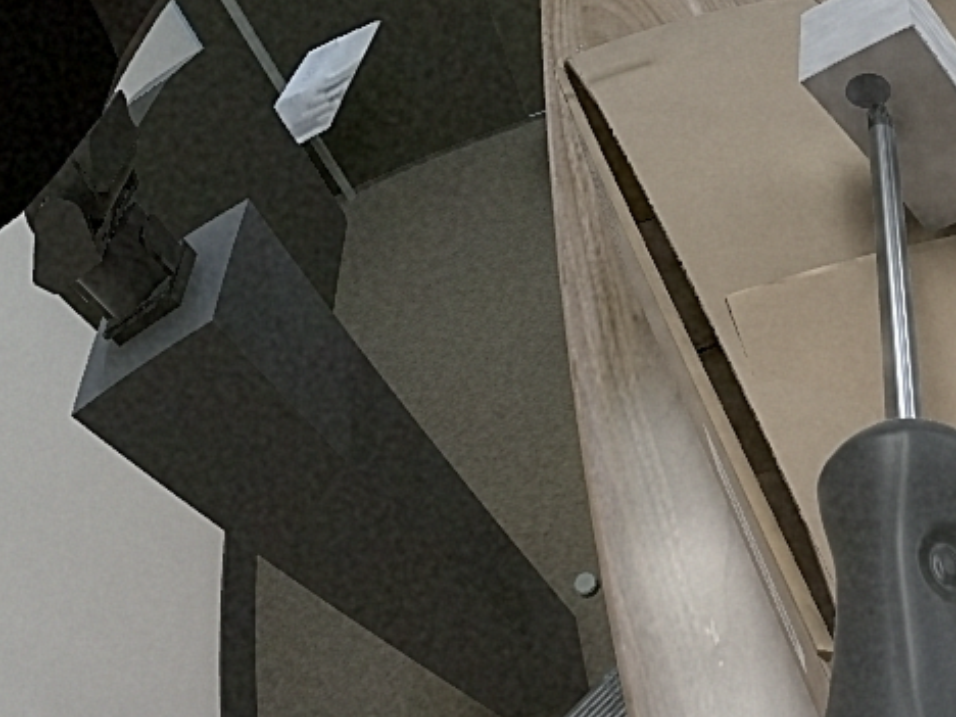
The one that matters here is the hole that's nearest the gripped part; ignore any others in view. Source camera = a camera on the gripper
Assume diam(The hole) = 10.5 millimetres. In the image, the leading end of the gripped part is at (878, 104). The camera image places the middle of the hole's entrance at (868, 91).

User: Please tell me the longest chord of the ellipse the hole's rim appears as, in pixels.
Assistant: 46
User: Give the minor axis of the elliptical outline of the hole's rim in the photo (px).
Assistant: 35
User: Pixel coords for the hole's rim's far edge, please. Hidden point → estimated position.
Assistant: (870, 108)
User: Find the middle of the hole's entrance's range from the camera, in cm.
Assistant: 20.2 cm
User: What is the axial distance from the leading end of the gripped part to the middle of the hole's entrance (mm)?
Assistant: 3.0
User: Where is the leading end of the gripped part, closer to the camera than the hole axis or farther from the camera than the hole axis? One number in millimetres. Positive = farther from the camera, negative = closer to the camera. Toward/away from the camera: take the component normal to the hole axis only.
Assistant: 2.5
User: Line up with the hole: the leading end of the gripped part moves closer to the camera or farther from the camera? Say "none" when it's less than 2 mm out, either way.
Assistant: closer
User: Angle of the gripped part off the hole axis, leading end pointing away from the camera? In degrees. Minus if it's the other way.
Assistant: 0.4
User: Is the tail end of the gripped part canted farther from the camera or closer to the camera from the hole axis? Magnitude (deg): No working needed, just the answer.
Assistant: 0.4° closer
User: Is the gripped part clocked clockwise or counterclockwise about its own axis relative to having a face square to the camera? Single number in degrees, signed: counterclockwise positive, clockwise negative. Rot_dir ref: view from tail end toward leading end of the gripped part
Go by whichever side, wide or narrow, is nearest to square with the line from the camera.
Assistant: 15.5
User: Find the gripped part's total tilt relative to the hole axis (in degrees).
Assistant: 0.5
